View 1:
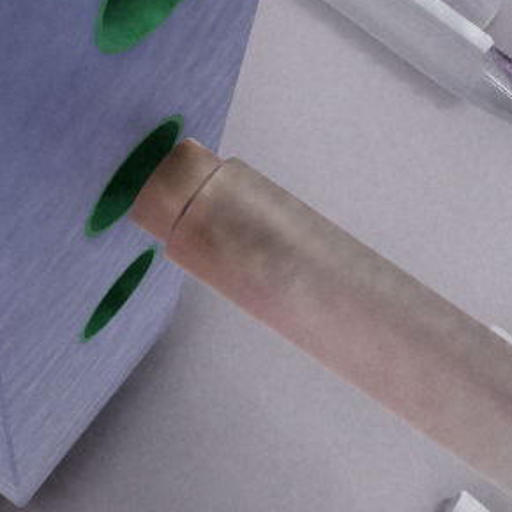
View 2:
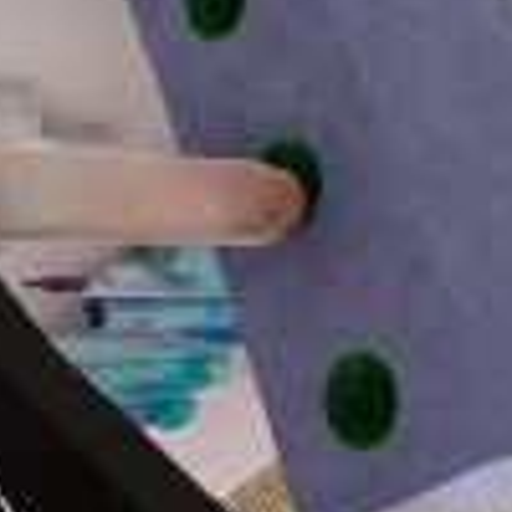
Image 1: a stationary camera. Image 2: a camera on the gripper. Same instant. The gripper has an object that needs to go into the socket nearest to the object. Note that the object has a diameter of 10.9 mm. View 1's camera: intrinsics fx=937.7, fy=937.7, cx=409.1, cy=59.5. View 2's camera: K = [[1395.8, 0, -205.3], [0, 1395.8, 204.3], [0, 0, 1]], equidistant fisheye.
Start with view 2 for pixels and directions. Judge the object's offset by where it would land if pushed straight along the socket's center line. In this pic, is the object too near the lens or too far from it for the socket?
Too near

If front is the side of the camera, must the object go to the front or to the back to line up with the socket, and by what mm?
To the back, 1.5 mm.

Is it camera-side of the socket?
Yes.

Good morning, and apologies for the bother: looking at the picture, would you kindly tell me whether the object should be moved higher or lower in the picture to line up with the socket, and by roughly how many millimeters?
Higher, by 2.4 mm

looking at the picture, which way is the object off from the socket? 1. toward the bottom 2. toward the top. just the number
1
